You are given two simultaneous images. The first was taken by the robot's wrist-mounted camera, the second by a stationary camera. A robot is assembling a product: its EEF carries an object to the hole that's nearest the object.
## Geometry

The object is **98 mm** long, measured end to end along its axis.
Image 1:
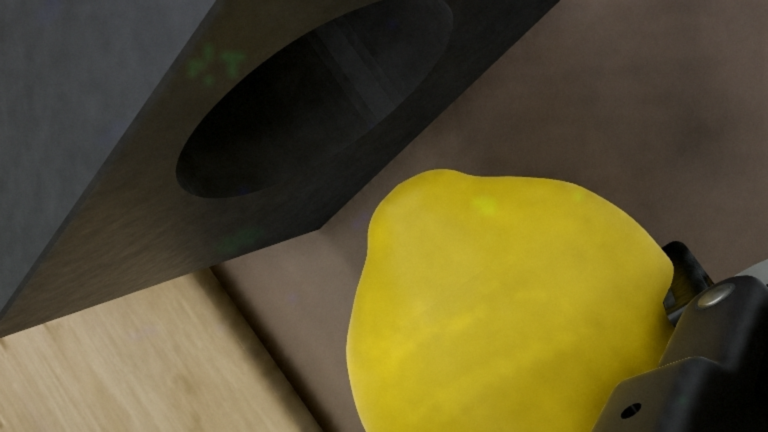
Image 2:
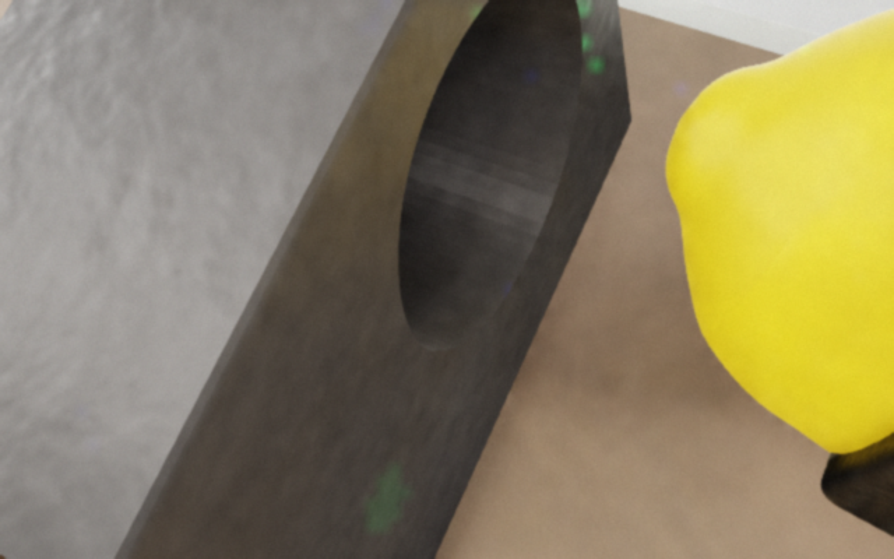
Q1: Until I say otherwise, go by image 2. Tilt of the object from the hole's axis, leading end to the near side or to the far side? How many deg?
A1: Near side, 8°
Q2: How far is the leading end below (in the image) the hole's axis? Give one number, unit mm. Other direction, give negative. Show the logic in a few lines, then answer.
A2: Leading end at (680, 118), hole at (501, 174)
Gap along the axis ≈ 26.4 mm
Pushed straight in, it lands at (518, 73)
Its miss has a component of 100.6 px toward the top of the picture
Scale that way ≈ 6.22 px/mm
Offset = 100.6 / 6.22 = 16.2 mm
=> -16.2
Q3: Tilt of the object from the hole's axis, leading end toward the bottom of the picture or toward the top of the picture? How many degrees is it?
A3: Up, 11°
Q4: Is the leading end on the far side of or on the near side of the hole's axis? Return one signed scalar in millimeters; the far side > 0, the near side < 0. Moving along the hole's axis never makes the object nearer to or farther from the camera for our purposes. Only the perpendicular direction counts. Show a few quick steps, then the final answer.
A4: Image 2: leading end at (680, 118), hole at (501, 174)
Image 1: leading end at (399, 183), hole at (321, 108)
Let g be the gap along the axis, d the offset away from image 2's camera, and s the offset downward in image 2
s ≈ -16.2 mm
In image 2 it looks 22.2 mm out along the axis: 0.94 g + 0.35 d + 0.02 s = 22.2
In image 1 it looks 3.7 mm across the axis (right is positive): 0.83 d - 0.55 s = 3.7
Solving: g = 26.3 mm, d = -6.3 mm
=> -6.3
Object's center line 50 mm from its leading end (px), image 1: (553, 406)
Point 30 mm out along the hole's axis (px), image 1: (402, 224)
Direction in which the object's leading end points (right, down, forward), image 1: [-0.57, -0.82, -0.06]
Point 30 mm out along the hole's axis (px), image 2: (672, 230)
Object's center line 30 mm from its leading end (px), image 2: (872, 220)
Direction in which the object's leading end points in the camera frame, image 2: [-0.84, -0.51, 0.20]
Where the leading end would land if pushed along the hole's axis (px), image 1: (319, 71)
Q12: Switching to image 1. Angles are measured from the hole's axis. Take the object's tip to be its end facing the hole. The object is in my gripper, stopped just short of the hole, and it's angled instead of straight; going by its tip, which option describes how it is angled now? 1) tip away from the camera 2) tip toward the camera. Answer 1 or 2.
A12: 2
